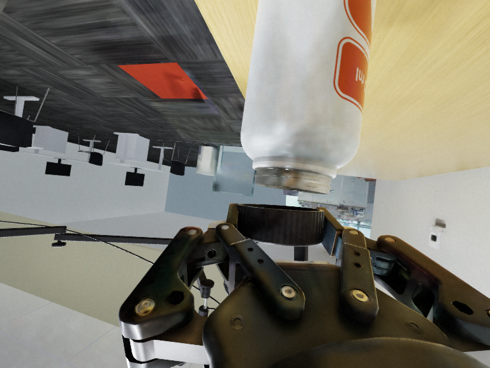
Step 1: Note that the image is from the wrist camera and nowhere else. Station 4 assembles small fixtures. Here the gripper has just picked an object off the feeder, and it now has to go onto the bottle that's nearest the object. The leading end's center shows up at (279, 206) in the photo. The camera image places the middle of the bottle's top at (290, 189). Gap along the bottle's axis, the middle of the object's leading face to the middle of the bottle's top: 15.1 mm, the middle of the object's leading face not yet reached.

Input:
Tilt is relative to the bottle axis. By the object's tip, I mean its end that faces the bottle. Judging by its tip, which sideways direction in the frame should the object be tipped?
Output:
Right
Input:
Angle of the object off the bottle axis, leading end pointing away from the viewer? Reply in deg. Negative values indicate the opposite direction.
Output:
0.5
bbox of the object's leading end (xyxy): [236, 203, 324, 211]
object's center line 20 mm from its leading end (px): (277, 231)
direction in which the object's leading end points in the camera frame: [0.07, -1.00, 0.05]
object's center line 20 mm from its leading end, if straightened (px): (275, 231)
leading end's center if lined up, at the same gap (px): (287, 208)
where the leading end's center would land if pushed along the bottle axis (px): (281, 188)
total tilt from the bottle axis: 4.5 deg
